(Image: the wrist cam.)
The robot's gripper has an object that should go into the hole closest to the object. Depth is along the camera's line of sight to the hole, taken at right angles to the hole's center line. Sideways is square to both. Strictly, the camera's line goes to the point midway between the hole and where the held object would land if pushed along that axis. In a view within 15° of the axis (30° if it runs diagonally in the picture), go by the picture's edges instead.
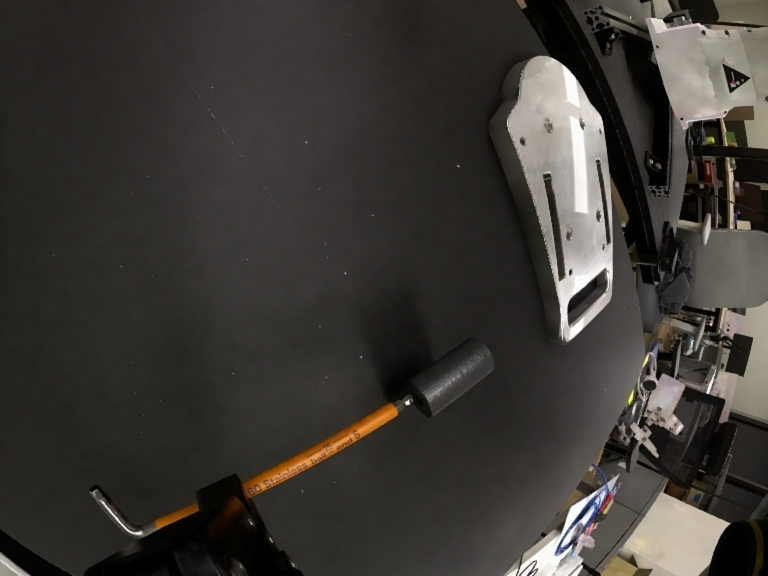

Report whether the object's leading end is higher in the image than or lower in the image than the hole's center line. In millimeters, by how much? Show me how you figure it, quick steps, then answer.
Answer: Leading end at (411, 397), hole at (418, 399)
Gap along the axis ≈ 2.7 mm
Pushed straight in, it lands at (415, 394)
Its miss has a component of 5.5 px up in the image
Scale that way ≈ 1.88 px/mm
Offset = 5.5 / 1.88 = 2.9 mm
=> higher, 2.9 mm
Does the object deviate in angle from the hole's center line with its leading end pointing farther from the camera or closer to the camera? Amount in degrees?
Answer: farther, 10°
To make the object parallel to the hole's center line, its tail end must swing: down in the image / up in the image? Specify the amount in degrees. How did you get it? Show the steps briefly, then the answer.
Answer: Leading end at (411, 397)
50 mm back along its center line: (328, 447)
If it were straight, that would be at (328, 449)
The difference has a component of 2.0 px up in the image
At about 2.07 px/mm, that's 2.0 / 2.07 = 1.0 mm
Its tail end leans asin(1.0 / 50) = 1° that way, so its leading end points down in the image
=> down, 1°
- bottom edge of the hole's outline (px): (422, 406)
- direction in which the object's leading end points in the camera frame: [0.80, -0.34, 0.50]
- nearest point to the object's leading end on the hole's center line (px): (413, 402)
